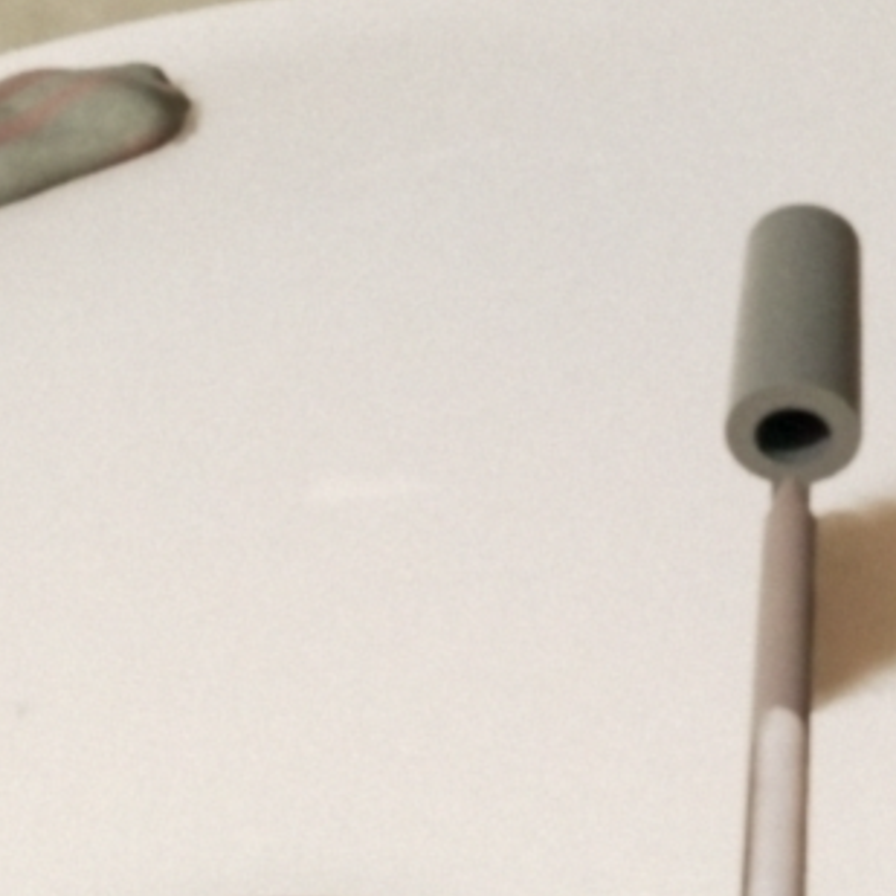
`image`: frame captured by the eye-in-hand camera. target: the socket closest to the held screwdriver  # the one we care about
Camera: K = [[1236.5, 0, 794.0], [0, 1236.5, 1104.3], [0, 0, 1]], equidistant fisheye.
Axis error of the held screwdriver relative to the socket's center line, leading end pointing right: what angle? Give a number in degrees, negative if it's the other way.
0
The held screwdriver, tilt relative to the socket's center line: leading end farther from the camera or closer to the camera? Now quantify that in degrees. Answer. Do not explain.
farther, 2°
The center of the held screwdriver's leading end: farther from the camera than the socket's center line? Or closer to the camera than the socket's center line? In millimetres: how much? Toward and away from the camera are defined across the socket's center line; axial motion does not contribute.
closer, 3.7 mm
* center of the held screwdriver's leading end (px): (791, 481)
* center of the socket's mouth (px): (793, 436)
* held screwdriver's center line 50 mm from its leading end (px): (776, 815)
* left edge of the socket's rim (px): (753, 435)
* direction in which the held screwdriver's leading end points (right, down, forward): [0.03, -0.93, 0.36]
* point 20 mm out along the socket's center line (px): (787, 540)
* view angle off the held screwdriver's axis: 40°
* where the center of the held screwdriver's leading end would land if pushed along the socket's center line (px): (795, 415)
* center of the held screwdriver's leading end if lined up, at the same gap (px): (789, 503)
